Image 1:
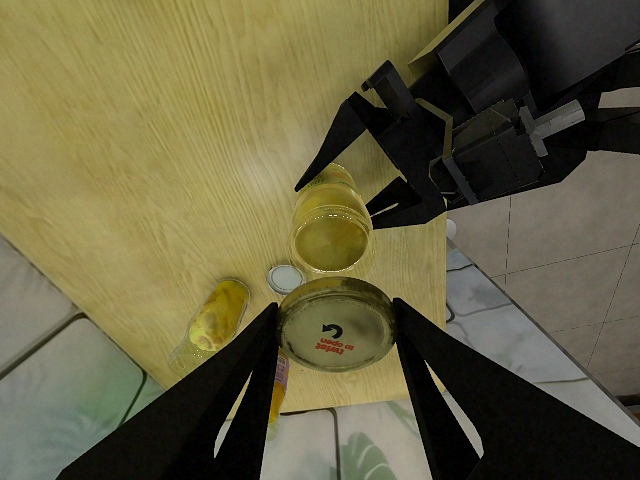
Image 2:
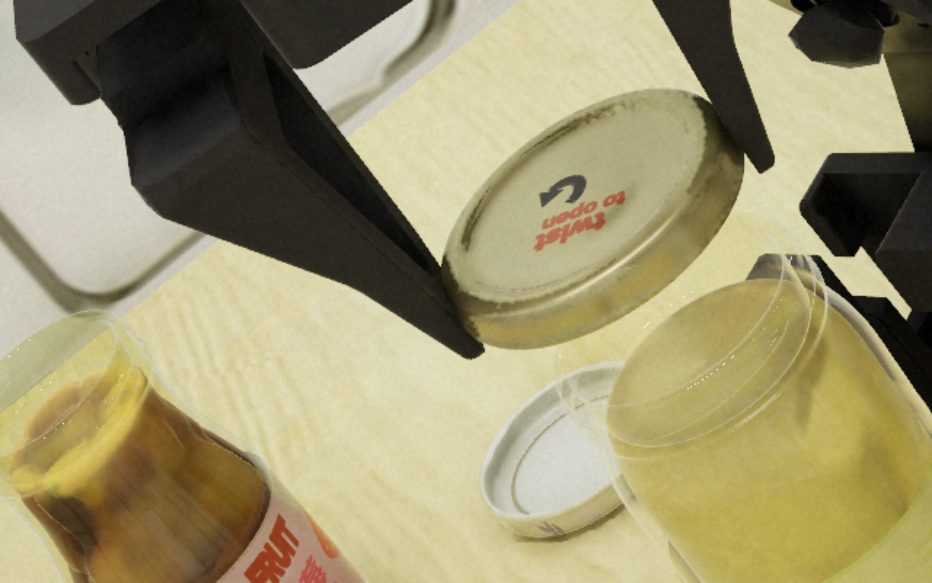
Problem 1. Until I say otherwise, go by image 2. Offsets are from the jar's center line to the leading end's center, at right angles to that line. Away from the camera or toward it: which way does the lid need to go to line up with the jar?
away
